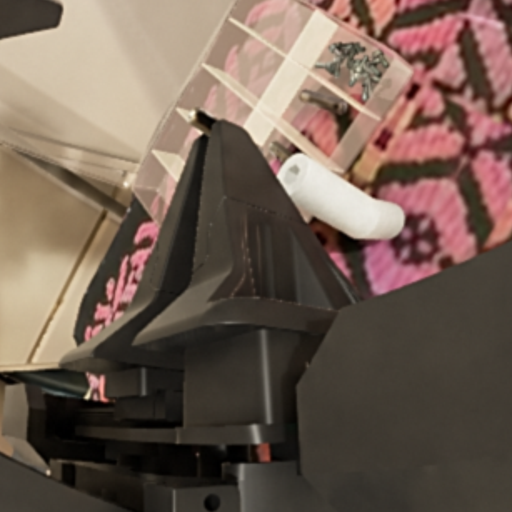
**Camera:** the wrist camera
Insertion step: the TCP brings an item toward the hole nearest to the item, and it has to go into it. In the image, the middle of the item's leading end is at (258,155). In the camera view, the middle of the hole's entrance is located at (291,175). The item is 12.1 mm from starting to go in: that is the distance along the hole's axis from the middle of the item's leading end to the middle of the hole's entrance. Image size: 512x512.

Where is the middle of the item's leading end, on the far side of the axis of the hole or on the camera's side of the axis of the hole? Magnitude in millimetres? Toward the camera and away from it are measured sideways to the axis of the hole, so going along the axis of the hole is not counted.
far side, 3.4 mm
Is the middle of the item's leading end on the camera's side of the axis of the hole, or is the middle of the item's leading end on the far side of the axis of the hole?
far side
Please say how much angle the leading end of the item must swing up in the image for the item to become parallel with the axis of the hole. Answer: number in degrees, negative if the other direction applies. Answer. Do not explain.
0.7
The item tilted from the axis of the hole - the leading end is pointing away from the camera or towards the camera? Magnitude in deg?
towards, 0.7°
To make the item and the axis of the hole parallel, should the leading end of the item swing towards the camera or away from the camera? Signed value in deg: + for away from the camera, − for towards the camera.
0.7
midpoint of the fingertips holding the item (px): (222,134)
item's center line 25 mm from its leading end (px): (194,115)
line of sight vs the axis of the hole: 57.6°
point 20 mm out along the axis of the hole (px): (243,146)
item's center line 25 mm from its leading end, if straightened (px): (194,116)
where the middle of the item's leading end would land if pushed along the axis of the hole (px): (286,172)
